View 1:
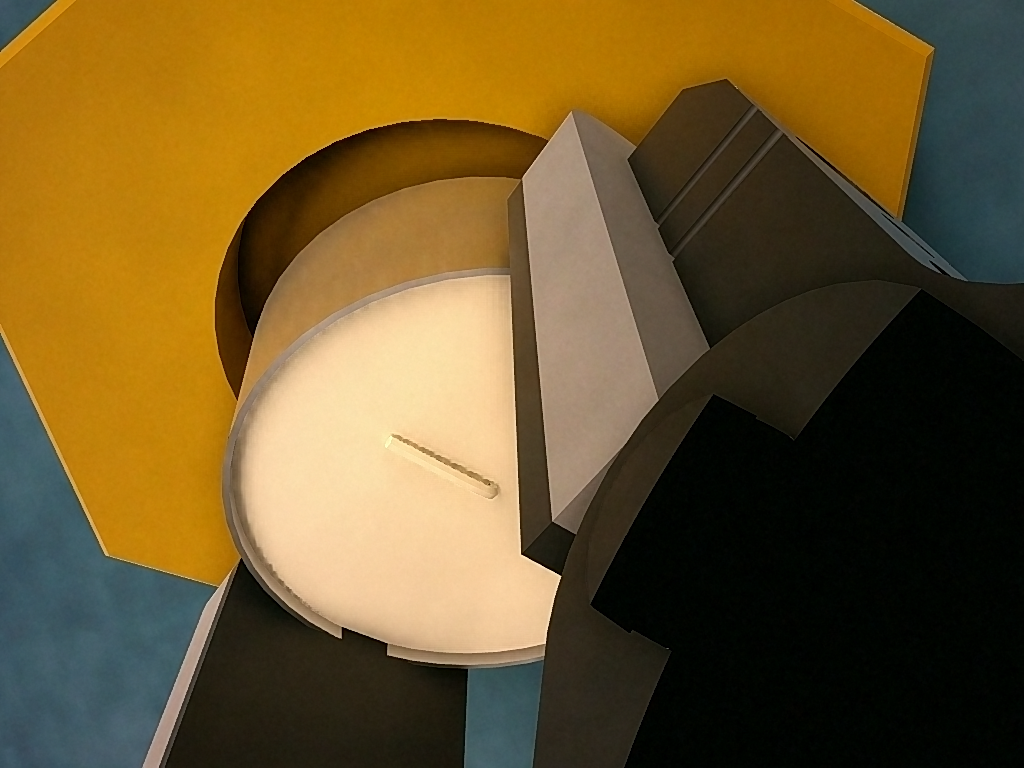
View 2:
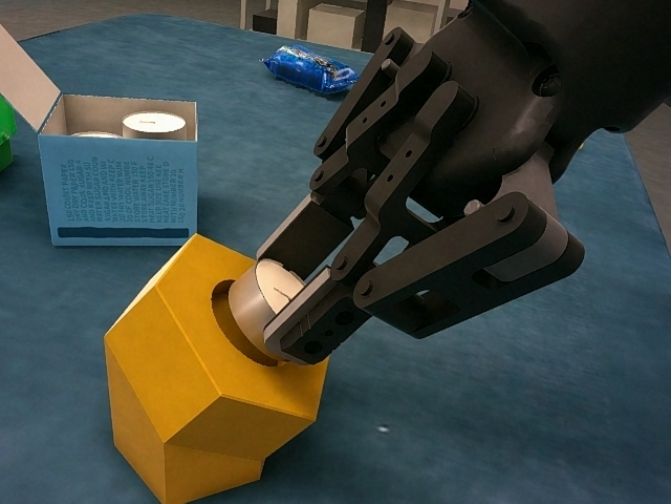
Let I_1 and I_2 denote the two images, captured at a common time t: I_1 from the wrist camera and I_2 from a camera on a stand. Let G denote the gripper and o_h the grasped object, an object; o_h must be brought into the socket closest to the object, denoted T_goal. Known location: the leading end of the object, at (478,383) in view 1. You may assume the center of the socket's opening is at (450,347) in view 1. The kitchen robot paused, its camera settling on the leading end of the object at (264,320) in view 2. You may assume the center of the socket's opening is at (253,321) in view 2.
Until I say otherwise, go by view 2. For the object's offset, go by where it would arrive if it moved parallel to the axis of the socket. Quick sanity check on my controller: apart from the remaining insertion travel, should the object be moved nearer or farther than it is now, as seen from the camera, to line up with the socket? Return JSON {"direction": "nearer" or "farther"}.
{"direction": "nearer"}

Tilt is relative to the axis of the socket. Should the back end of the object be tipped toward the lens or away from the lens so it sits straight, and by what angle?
Toward the lens, 4°

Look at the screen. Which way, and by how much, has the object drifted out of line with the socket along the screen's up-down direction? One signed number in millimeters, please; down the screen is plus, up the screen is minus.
+2.5 mm

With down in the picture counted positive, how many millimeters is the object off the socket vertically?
2.5 mm

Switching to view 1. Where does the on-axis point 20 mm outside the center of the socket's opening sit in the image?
(444,501)

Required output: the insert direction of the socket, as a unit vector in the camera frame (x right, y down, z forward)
[-0.04, -0.57, 0.82]

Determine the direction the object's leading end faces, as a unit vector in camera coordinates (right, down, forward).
[-0.10, -0.57, 0.81]

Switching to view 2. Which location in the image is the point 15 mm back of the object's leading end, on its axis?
(291,298)

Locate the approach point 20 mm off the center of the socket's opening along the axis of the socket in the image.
(287,291)

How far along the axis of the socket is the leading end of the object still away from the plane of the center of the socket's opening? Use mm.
3.1 mm

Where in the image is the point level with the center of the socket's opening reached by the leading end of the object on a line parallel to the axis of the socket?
(259,325)

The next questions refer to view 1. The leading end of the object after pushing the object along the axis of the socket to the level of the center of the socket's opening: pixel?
(477,364)
